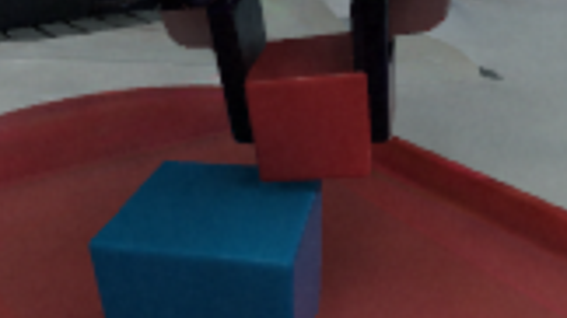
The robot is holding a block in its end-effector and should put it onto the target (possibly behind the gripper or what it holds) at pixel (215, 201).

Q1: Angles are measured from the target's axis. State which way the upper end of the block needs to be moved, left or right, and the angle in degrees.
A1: Right, 6 degrees
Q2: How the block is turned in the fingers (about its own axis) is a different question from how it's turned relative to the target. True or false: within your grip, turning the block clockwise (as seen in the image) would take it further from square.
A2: False
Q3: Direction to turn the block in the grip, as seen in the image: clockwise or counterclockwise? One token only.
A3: clockwise
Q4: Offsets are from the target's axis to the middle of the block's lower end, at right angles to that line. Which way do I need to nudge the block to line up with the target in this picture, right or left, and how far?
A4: Left, 28.1 mm
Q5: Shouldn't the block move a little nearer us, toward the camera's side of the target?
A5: Yes
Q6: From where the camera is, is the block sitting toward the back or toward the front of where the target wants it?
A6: back
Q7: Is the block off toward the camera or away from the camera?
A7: away from the camera
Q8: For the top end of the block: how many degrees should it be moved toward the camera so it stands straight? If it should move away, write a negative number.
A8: -7°
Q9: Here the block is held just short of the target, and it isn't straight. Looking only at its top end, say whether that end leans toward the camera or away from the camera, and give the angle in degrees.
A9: Toward the camera, 7°
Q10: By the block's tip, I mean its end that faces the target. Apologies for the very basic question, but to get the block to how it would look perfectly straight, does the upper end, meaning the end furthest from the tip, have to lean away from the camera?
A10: Yes
